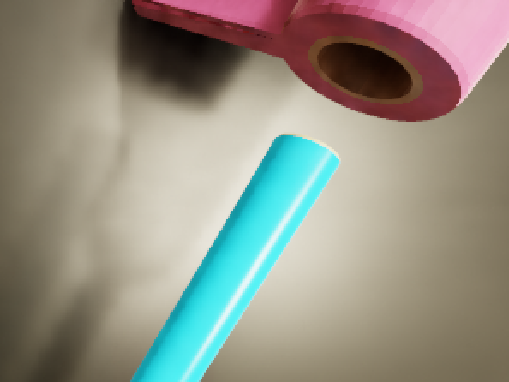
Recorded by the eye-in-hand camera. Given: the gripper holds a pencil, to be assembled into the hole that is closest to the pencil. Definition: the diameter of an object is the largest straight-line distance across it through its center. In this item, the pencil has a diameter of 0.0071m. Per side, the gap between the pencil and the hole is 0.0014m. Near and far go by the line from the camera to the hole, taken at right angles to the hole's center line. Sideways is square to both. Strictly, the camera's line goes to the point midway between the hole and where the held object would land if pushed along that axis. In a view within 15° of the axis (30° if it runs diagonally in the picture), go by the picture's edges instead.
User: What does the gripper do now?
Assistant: Swing the pencil's tail end 2.9° left and 2.1° farther from the camera, pivoting on its leading end. Shift the pencil 2 mm farther from the camera. Then guide it straight in.
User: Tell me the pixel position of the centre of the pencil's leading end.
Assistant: (308, 148)
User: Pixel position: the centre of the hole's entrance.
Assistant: (362, 72)
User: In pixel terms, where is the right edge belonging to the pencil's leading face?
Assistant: (341, 162)
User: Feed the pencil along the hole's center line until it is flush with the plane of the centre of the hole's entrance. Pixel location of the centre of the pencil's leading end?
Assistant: (366, 63)
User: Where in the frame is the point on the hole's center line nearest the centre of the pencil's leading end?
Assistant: (306, 154)
